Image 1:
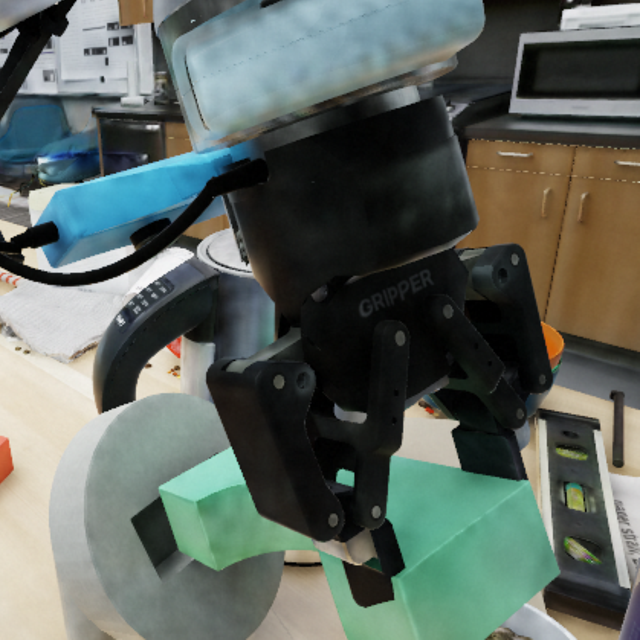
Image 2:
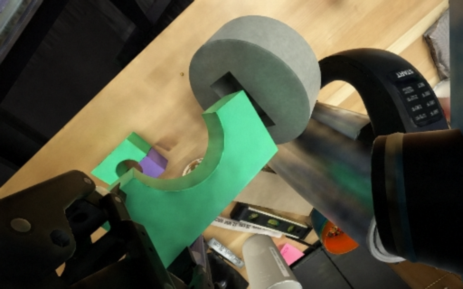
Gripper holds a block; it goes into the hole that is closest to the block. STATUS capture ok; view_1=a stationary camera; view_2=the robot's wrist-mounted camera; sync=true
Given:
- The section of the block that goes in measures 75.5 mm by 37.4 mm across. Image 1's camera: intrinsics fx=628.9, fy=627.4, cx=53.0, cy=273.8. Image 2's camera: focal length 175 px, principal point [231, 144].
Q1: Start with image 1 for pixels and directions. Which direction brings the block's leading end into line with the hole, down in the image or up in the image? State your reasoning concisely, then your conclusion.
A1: Leading end at [220, 488], hole at [192, 514]
Gap along the axis ≈ 11.4 mm
Pushed straight in, it lands at [207, 490]
Its miss has a component of 22.2 px up in the image
Scale that way ≈ 1.86 px/mm
Offset = 22.2 / 1.86 = 11.9 mm
Answer: Down

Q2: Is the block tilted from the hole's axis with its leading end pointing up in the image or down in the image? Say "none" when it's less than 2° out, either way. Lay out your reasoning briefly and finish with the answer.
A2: Leading end at [220, 488]
50 mm back along its center line: [281, 508]
If it were straight, that would be at [285, 480]
The difference has a component of 28.5 px down in the image
At about 2.15 px/mm, that's 28.5 / 2.15 = 13.3 mm
Its tail end leans asin(13.3 / 50) = 15° that way, so its leading end points up in the image
Answer: Up

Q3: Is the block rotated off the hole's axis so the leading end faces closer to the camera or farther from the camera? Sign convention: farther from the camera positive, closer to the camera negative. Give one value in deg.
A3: 6

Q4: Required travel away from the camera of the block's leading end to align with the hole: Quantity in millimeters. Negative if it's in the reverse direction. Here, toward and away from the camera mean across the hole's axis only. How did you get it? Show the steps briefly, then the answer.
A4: Image 1: leading end at [220, 488], hole at [192, 514]
Image 2: leading end at [251, 122], hole at [242, 105]
Let g be the gap along the axis, d the offset away from image 1's camera, and s the offset downward in image 1
s ≈ -11.9 mm
In image 1 it looks 17.6 mm out along the axis: 0.62 g + 0.79 d + 0.02 s = 17.6
In image 2 it looks 18.1 mm across the axis (right is positive): 0.69 d - 0.72 s = 18.1
Solving: g = 11.2 mm, d = 13.8 mm
Answer: -13.8

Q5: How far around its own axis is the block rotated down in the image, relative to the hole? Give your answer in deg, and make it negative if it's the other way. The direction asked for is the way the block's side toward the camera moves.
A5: -3

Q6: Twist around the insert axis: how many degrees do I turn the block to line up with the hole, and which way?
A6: 3°, counterclockwise

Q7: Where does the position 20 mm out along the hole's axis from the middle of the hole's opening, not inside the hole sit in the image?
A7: [215, 512]

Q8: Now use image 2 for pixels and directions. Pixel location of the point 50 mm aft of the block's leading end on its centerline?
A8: [219, 152]

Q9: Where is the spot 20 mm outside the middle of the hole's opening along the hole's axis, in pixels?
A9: [234, 118]

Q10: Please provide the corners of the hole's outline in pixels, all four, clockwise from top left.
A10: [209, 86], [229, 70], [276, 124], [252, 131]

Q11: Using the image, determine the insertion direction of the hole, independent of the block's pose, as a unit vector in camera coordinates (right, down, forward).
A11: [0.46, -0.77, 0.44]

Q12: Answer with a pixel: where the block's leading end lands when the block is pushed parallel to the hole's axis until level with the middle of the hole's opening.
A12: [255, 115]
